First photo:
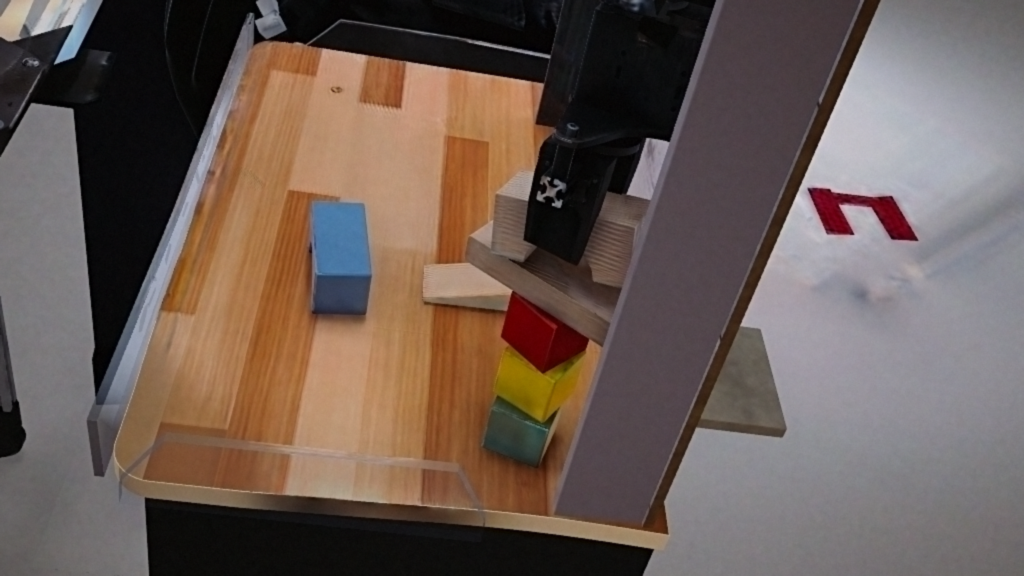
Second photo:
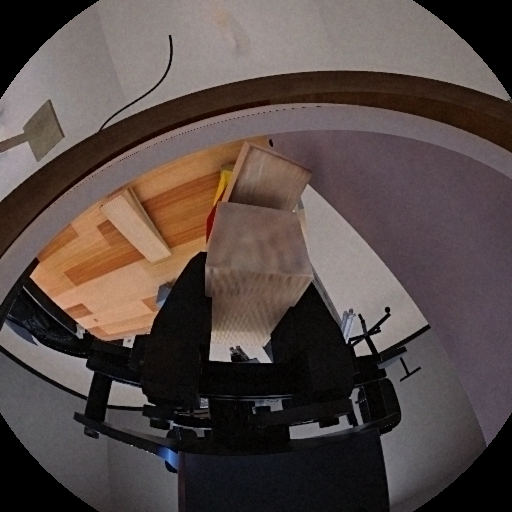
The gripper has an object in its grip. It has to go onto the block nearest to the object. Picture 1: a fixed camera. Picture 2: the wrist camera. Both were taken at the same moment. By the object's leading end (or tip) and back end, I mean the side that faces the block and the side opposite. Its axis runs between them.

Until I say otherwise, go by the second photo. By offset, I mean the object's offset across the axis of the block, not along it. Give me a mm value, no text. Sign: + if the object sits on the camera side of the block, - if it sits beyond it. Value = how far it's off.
-1.8
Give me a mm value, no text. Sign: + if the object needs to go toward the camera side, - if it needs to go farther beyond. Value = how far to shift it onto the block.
1.8
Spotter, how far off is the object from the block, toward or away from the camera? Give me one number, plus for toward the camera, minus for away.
-1.8 mm
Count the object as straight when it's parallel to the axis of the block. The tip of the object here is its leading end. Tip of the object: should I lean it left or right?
Left.
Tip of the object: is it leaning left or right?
Right.
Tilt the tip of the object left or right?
Left
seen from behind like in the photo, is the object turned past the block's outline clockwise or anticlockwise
anticlockwise
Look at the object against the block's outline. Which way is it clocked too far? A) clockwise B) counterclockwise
B
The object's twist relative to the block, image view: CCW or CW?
CCW
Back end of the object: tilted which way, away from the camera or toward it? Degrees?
Away from the camera, 7°
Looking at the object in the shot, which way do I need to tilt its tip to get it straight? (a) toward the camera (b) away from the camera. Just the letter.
b
